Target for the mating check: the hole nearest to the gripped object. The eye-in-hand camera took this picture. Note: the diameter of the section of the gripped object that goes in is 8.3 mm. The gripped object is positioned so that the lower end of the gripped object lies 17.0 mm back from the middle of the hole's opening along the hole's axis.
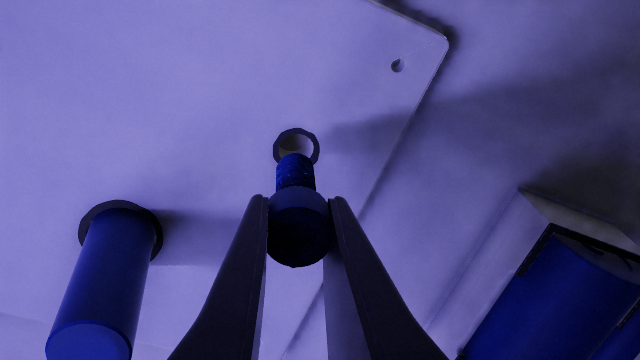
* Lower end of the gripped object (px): [295, 168]
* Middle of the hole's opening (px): [296, 150]
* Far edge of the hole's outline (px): [300, 165]
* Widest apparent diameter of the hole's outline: 36 px
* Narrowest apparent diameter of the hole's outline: 32 px
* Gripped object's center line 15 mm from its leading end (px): [295, 202]
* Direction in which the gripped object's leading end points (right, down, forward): [-0.04, -0.45, 0.89]
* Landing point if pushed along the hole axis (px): [287, 138]

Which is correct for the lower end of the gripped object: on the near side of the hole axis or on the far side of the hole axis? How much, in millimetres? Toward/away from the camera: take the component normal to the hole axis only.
Near side, 3.8 mm

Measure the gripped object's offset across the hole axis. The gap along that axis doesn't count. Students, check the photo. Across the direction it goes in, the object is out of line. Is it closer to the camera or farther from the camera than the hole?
Closer

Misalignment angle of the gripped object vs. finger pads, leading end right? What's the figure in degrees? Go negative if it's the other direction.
+0.9

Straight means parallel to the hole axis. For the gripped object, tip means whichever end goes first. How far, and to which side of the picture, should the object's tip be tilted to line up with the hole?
5.9° to the left

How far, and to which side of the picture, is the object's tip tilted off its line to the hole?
5.9° to the right

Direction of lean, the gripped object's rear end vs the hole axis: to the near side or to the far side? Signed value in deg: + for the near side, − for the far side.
+2.1

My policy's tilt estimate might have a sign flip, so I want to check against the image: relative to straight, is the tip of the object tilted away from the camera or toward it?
The tip is tilted away from the camera.
